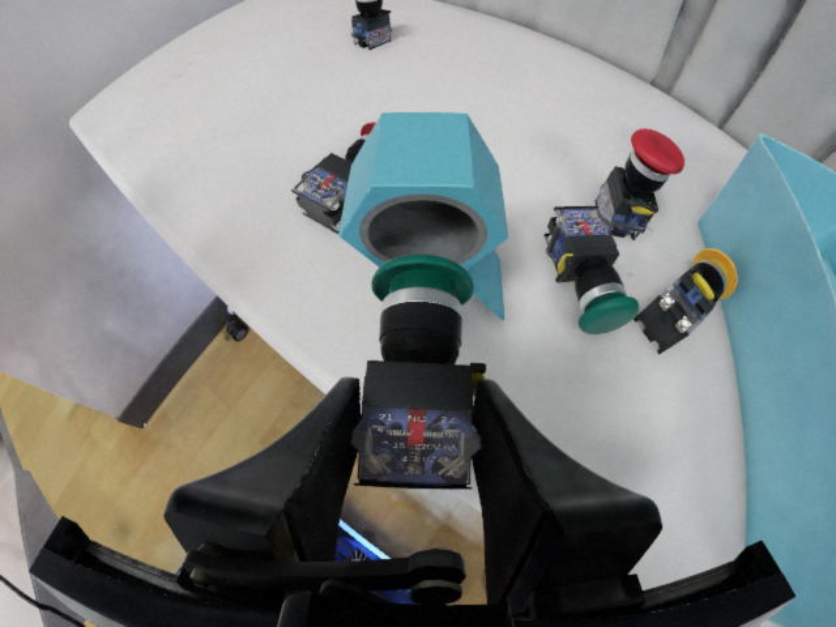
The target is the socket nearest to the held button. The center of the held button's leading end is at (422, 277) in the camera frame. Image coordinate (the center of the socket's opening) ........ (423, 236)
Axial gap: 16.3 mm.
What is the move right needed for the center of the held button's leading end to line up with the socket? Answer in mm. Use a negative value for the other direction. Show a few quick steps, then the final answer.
Leading end at (422, 277), socket at (423, 236)
Gap along the axis ≈ 16.3 mm
Pushed straight in, it lands at (423, 242)
Its miss has a component of 0.8 px right
Scale that way ≈ 2.53 px/mm
Offset = 0.8 / 2.53 = 0.3 mm
So: -0.3
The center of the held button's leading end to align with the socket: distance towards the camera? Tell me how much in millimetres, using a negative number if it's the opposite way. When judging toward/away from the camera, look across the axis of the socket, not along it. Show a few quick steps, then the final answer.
Leading end at (422, 277), socket at (423, 236)
Gap along the axis ≈ 16.3 mm
Pushed straight in, it lands at (423, 242)
Its miss has a component of 5.0 px away from the camera
Scale that way ≈ 1.46 px/mm
Offset = 5.0 / 1.46 = 3.4 mm
So: 3.4
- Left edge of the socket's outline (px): (367, 236)
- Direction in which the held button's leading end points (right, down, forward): [0.05, -0.90, 0.43]
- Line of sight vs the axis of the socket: 54°
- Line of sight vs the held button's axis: 59°
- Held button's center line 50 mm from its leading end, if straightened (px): (419, 409)
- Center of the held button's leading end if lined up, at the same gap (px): (422, 272)
